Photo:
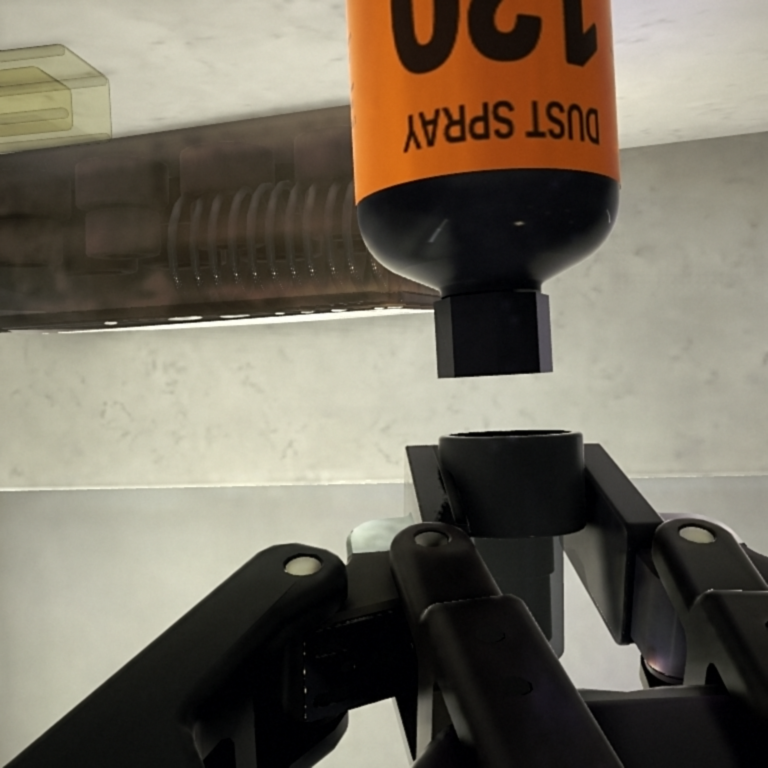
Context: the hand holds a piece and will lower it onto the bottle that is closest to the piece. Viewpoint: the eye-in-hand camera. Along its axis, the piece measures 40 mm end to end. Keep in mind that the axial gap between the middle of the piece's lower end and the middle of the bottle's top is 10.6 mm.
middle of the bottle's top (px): (494, 375)
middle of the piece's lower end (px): (509, 433)
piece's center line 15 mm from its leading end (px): (512, 516)
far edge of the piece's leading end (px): (509, 430)
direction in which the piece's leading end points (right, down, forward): [-0.04, -1.00, 0.01]
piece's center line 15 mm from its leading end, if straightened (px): (514, 515)
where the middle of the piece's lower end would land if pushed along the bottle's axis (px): (506, 374)

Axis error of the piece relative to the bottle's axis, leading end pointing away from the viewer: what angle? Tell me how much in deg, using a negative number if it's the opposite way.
1

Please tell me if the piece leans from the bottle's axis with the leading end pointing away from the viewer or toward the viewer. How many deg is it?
1° away

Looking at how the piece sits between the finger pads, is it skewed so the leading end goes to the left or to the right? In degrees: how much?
1° left
